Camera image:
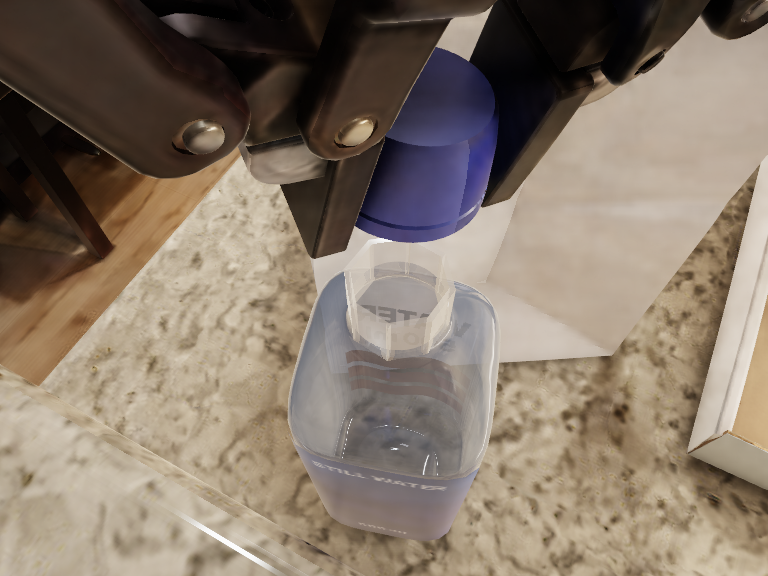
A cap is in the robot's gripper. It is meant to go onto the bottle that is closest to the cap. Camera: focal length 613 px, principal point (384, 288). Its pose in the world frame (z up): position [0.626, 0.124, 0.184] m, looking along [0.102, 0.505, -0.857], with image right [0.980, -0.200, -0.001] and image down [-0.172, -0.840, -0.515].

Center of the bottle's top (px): (398, 279)
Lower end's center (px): (403, 180)
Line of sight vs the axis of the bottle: 32 deg
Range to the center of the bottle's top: 14.2 cm
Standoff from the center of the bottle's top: 28.9 mm
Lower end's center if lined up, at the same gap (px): (401, 199)
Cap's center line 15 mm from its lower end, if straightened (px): (405, 122)
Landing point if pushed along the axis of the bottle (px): (400, 262)
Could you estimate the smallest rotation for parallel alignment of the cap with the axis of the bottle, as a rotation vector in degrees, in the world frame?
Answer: [0, -6, 0]
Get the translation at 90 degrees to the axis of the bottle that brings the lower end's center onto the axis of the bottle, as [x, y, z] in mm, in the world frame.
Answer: [-1.3, -4.5, 0.0]
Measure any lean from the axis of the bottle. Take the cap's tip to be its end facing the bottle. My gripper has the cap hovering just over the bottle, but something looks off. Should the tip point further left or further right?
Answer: Further right.
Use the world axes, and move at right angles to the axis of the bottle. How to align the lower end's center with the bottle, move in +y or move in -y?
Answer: -y
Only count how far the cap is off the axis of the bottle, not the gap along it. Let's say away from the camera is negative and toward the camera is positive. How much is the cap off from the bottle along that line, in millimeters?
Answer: -4.7 mm
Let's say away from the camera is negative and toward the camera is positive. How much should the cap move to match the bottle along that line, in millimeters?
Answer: +4.7 mm
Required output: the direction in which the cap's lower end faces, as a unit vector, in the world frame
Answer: [-0.11, 0.00, -0.99]
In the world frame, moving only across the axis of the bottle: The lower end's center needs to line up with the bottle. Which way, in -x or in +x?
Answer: -x
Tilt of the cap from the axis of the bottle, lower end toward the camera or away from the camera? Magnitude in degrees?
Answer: Toward, 2 deg
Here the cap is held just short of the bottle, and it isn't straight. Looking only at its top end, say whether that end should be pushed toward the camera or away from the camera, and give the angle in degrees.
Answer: Toward the camera, 2°
